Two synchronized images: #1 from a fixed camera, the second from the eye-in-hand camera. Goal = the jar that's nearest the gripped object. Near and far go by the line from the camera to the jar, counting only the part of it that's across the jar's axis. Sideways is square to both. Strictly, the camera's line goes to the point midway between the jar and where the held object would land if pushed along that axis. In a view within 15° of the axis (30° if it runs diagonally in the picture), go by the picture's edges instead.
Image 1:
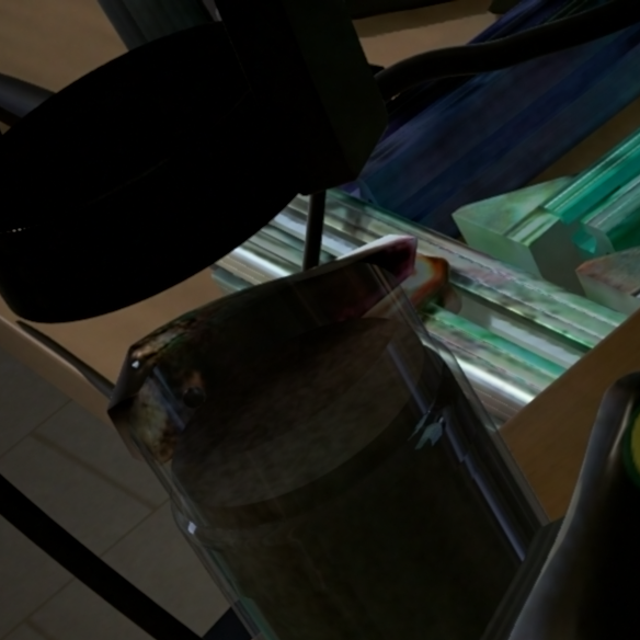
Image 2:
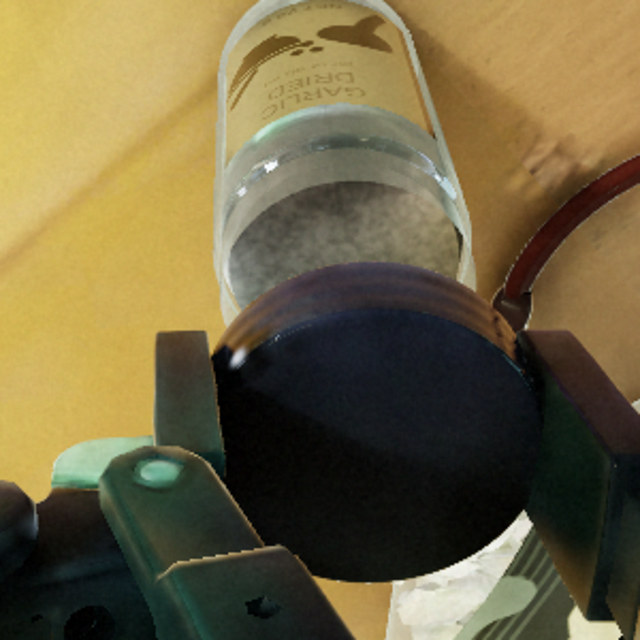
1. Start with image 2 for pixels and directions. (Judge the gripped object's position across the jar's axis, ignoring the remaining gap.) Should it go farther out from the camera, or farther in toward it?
Farther in toward the camera, 1.9 mm.
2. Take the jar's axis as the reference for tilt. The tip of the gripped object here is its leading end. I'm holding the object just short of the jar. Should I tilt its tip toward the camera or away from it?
Toward the camera.
